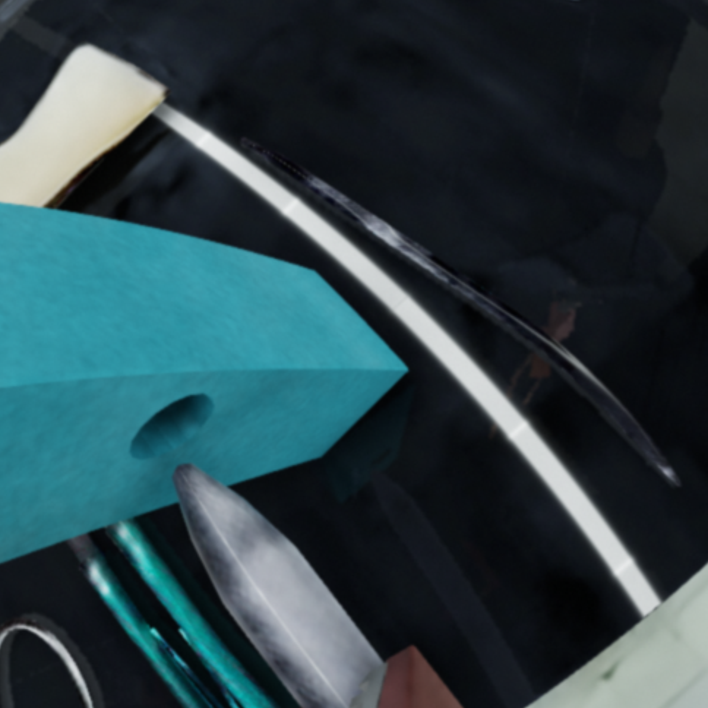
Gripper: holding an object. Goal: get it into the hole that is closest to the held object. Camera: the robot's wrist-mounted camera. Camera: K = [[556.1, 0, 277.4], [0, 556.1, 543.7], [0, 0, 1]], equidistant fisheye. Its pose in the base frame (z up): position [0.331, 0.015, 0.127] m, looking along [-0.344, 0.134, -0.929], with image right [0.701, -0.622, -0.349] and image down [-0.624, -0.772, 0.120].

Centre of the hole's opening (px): x=173, y=427
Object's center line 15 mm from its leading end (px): x=253, y=566
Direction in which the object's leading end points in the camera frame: [-0.61, -0.80, 0.00]
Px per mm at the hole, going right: 9.1
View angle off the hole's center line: 67°
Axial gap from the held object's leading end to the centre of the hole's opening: 2 mm
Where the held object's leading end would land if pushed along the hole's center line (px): x=169, y=454
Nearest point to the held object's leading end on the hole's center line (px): x=181, y=438

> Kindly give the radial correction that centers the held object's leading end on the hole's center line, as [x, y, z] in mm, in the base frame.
[4.2, -0.1, 4.3]

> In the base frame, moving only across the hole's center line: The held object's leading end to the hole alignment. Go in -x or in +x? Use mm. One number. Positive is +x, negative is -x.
4

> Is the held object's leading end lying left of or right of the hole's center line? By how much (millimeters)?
Left, 2 mm

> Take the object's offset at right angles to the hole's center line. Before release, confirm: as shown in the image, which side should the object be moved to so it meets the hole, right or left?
Right

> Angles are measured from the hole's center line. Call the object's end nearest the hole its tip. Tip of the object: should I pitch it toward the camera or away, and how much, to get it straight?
Away, 7°

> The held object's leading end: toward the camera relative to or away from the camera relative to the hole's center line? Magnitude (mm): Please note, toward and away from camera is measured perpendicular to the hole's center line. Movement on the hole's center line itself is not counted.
Away, 6 mm

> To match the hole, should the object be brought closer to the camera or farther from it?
Closer

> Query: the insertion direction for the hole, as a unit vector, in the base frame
[0.02, 1.00, 0.00]

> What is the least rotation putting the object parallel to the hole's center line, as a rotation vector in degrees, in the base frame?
[-7, 0, 3]

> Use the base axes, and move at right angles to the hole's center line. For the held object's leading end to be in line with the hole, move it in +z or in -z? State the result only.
+z
